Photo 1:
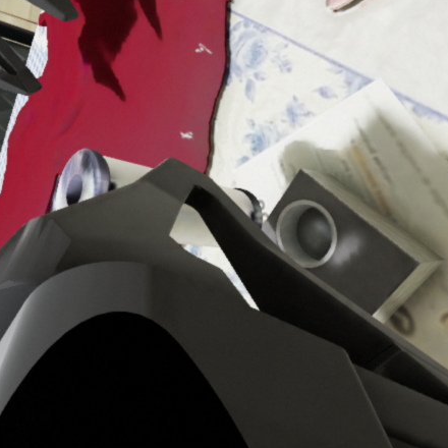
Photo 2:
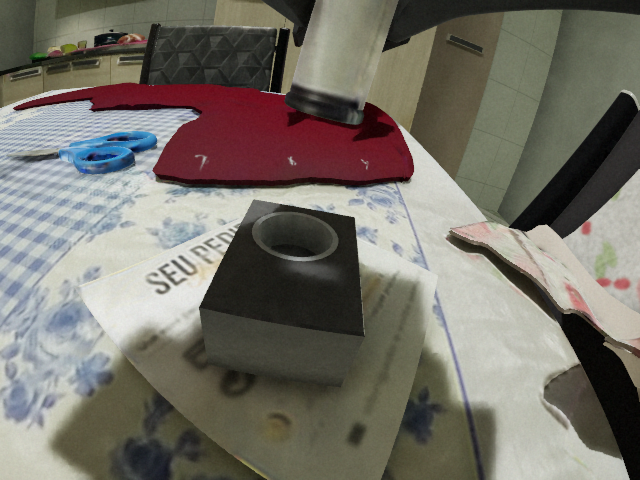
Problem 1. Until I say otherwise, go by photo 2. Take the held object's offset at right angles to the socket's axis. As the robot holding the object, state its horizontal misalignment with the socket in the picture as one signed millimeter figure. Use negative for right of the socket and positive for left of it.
-1.6 mm
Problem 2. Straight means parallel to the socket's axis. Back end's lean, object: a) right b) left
a
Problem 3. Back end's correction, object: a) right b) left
b
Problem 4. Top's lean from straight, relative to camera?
3° away from the camera.
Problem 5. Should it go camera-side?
Yes.
